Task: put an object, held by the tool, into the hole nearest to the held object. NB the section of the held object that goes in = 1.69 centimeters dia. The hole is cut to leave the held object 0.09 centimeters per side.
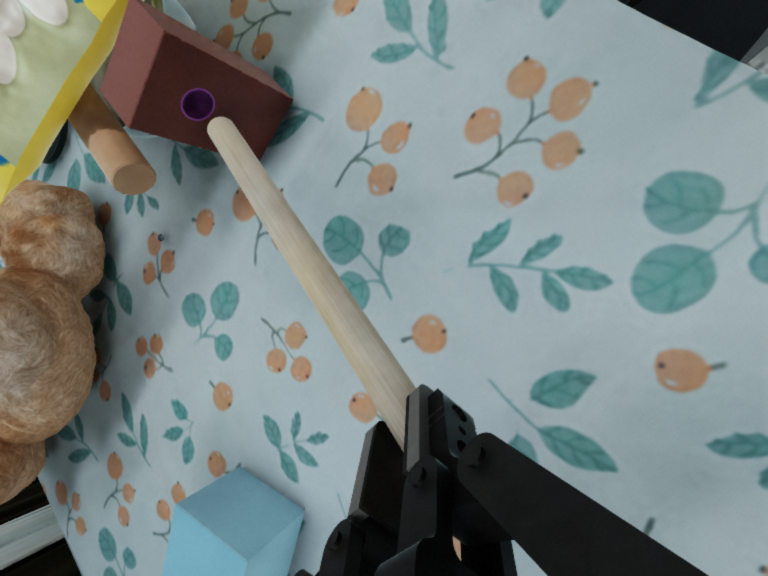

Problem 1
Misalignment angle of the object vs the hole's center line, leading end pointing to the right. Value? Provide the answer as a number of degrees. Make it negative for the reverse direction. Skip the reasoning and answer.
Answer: 5

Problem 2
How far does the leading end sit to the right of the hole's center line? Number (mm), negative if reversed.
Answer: 0.8

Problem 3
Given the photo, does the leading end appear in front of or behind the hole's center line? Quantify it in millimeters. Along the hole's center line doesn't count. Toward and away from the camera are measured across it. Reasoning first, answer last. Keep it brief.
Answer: Leading end at [221, 129], hole at [198, 104]
Gap along the axis ≈ 19.1 mm
Pushed straight in, it lands at [205, 111]
Its miss has a component of 10.0 px away from the viewer
Scale that way ≈ 1.51 px/mm
Offset = 10.0 / 1.51 = 6.6 mm
=> Behind, 6.6 mm

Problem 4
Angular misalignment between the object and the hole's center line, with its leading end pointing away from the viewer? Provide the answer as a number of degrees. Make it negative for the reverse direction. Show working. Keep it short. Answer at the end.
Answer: If it were straight, the object would be seen about 41° from end-on
It's seen about 32° from end-on
Its back end leans 41 - 32 = 9° toward the viewer, so its leading end points away from the viewer
=> 9

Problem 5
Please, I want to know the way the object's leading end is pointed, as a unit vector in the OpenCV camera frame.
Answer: [-0.54, -0.72, 0.44]

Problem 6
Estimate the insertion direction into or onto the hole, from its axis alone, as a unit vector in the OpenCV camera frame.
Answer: [-0.64, -0.71, 0.29]

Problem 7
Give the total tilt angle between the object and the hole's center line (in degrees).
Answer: 11°
